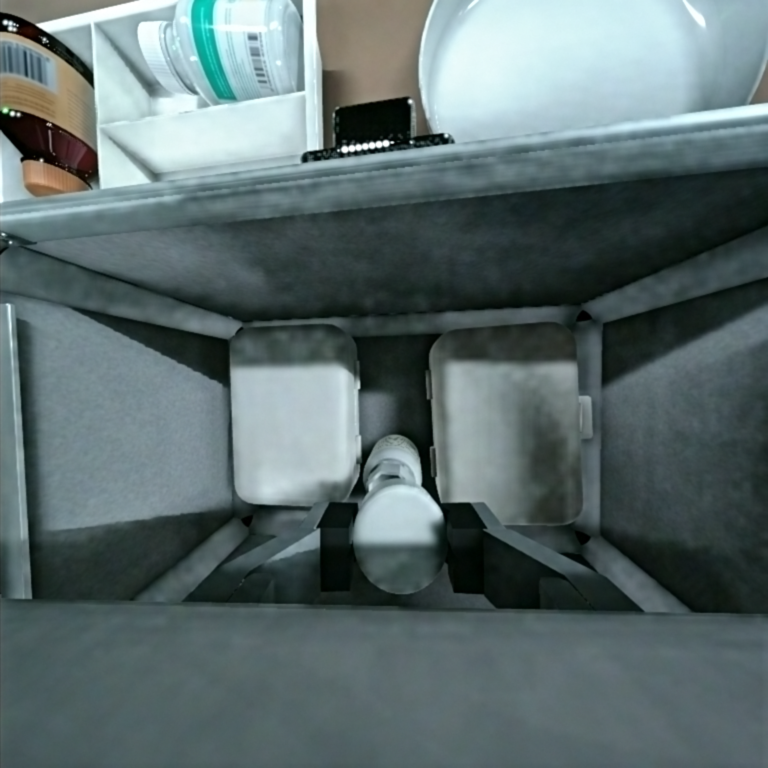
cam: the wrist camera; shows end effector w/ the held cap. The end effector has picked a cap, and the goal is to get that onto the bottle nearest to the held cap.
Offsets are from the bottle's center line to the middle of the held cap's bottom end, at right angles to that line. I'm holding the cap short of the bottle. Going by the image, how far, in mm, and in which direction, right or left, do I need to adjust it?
5 mm, left

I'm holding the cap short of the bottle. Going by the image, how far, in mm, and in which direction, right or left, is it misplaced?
5 mm, right

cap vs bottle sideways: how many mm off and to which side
5 mm, right

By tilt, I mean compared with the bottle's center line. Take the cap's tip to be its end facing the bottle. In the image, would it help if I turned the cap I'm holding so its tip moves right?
Yes

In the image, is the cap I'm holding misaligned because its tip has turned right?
No

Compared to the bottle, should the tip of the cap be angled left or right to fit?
Right.

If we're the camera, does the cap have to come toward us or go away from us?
away from us

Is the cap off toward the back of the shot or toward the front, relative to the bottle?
Toward the front

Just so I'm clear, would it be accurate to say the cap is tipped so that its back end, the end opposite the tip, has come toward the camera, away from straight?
Yes

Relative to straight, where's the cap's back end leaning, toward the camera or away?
It's leaning toward the camera.
